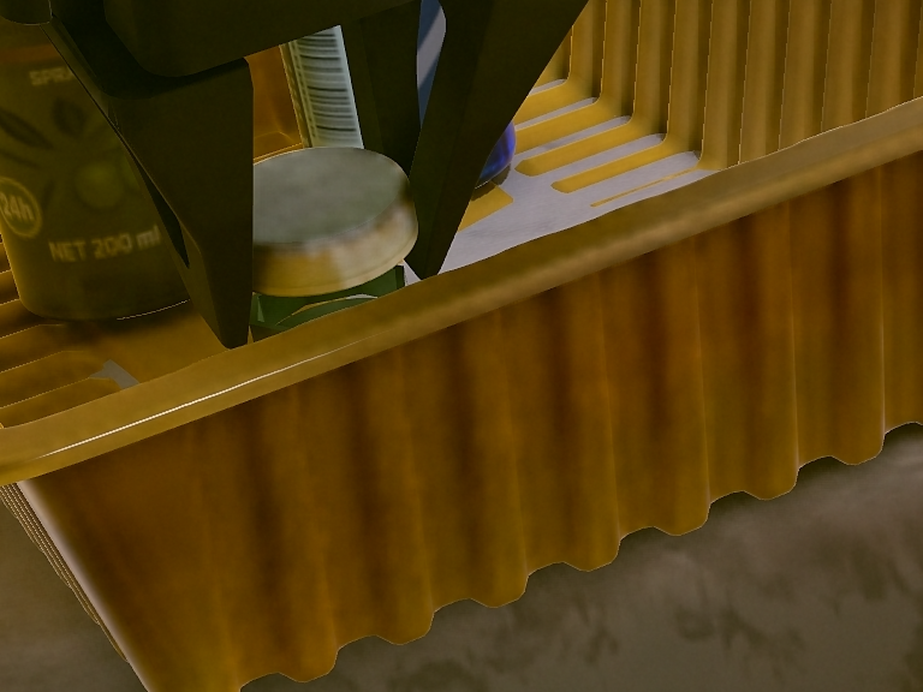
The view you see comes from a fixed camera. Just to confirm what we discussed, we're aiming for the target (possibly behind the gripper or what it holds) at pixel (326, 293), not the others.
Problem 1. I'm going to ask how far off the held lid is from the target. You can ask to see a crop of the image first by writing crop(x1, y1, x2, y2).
crop(200, 170, 480, 450)
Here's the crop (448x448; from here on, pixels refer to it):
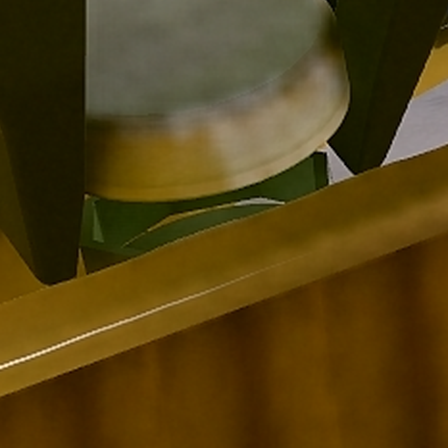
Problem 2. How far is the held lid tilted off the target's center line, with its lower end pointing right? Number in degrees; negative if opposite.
-3
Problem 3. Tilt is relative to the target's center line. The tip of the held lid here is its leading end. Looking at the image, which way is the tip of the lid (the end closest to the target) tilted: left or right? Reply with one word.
left
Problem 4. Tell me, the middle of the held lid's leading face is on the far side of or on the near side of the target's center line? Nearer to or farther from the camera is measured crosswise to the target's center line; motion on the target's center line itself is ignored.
near side
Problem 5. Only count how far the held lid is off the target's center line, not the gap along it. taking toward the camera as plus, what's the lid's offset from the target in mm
+2.2 mm
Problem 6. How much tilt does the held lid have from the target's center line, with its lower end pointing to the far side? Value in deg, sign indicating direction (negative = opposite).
8
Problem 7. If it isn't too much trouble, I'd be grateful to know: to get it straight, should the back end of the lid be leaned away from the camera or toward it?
Away
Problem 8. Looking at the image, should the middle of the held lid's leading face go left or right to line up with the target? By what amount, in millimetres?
left, 0.4 mm
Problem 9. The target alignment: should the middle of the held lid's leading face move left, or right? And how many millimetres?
left, 0.4 mm
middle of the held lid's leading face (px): (188, 116)
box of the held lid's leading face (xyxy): [27, 33, 350, 204]
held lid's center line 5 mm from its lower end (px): (180, 73)
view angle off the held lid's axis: 60 degrees
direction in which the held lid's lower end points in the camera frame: [0.13, 0.84, 0.53]
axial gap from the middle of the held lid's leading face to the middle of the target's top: 9.7 mm
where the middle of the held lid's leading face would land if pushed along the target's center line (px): (209, 204)
